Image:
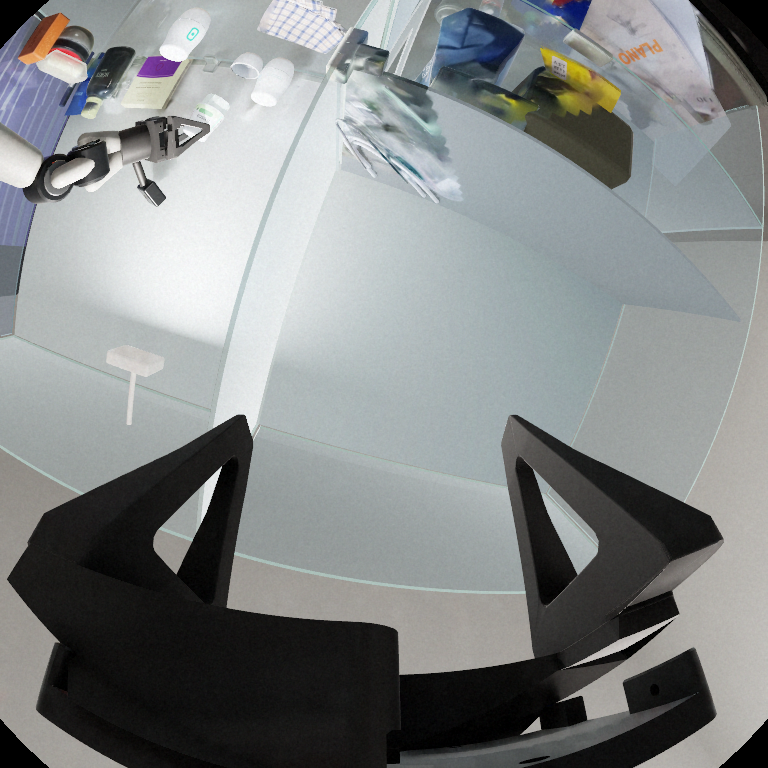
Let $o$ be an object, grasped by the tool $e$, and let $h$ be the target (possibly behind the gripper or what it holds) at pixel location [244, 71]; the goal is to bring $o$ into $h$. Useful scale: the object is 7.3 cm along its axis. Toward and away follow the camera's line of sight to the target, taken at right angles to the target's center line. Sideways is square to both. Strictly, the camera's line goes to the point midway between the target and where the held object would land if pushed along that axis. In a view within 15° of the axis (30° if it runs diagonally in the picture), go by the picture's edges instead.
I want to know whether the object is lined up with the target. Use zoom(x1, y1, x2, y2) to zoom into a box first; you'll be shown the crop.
zoom(190, 50, 300, 160)
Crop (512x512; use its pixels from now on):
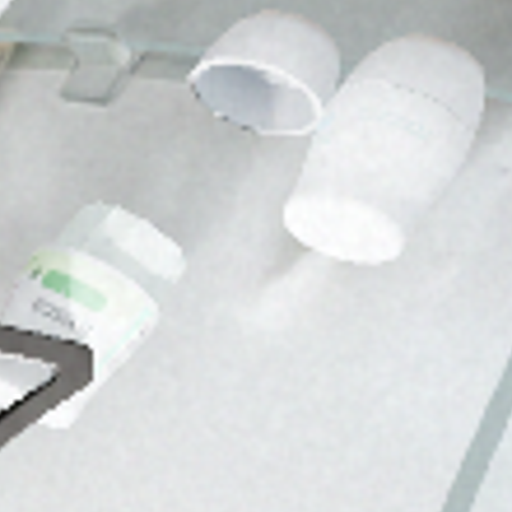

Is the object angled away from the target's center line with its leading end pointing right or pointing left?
right

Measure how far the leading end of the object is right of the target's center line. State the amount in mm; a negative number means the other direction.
-15.0
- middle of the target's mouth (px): (255, 98)
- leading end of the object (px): (134, 236)
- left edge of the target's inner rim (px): (196, 76)
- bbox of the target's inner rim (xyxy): [196, 63, 314, 132]
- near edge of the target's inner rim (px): (272, 71)
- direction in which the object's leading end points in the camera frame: [0.51, -0.84, -0.16]
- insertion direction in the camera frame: [0.32, -0.92, -0.20]
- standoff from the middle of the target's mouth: 68.5 mm
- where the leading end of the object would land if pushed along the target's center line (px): (215, 91)
